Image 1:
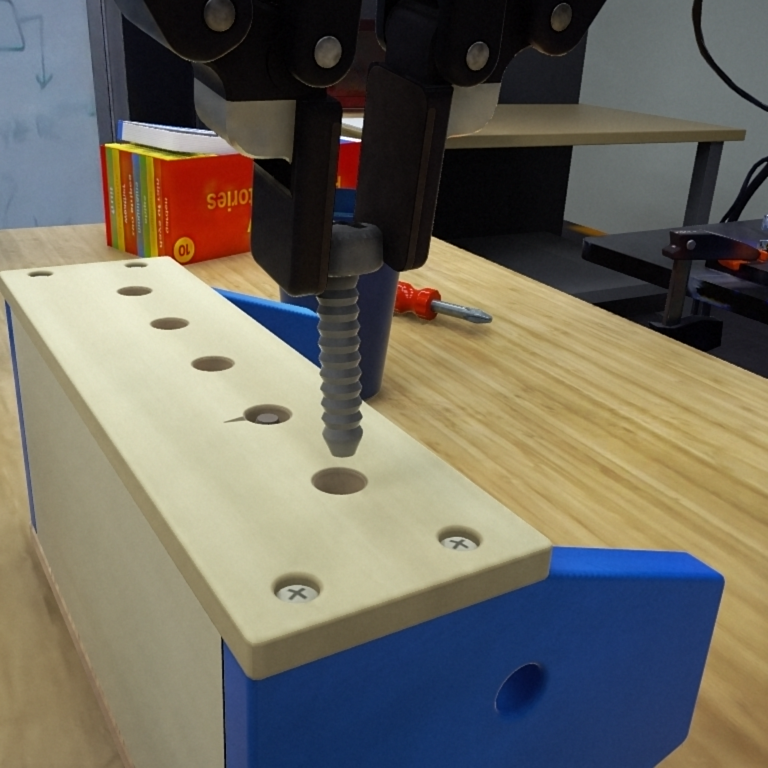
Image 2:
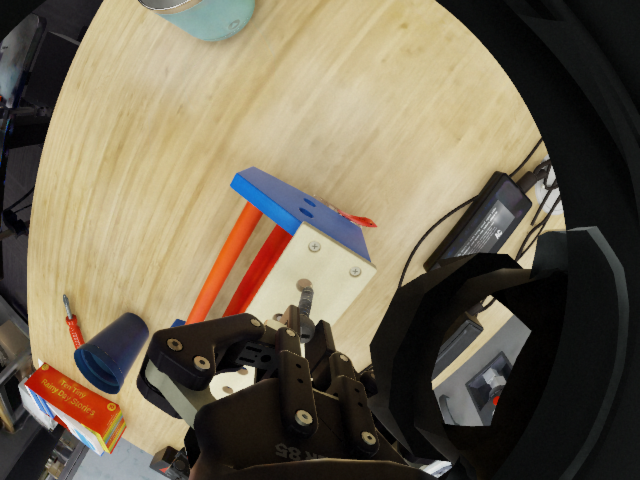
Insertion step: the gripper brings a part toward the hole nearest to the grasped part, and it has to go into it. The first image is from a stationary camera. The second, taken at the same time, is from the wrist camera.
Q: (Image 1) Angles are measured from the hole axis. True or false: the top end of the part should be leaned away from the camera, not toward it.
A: False

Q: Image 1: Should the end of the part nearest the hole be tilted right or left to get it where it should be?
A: left

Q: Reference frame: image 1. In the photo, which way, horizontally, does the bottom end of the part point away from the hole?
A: Right

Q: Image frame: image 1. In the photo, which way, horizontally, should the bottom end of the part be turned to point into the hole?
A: Left

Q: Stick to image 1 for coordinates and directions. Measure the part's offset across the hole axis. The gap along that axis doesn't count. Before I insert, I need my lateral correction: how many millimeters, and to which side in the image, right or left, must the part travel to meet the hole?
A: 0.7 mm, left

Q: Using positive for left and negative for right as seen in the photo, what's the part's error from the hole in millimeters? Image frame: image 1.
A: -0.7 mm

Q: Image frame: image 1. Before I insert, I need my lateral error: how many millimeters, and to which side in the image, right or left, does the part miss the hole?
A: 0.7 mm, right

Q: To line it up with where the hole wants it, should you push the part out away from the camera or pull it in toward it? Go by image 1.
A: Push out

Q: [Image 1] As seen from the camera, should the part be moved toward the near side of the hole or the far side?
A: far
